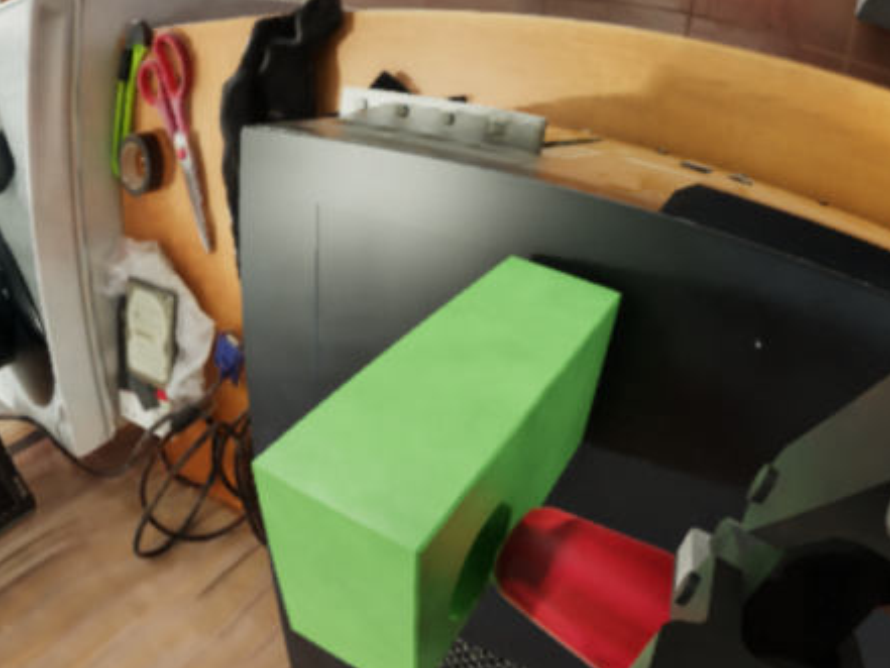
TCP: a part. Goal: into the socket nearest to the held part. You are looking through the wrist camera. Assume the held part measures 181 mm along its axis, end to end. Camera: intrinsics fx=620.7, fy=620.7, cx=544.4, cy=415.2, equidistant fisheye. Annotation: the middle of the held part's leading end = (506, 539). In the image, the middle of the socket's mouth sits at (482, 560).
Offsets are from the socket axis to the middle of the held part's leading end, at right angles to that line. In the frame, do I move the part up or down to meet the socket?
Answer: down
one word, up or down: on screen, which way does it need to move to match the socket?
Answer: down
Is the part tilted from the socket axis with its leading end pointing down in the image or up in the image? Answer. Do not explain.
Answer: Up
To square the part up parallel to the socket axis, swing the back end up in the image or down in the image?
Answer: Up
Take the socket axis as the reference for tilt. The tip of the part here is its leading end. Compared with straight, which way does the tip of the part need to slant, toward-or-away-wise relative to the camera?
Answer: Away from the camera
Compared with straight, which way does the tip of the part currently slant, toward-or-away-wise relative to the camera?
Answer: Toward the camera
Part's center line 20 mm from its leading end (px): (590, 587)
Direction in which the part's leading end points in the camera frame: [-0.86, -0.49, 0.13]
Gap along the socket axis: 2.9 mm
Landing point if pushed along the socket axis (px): (493, 533)
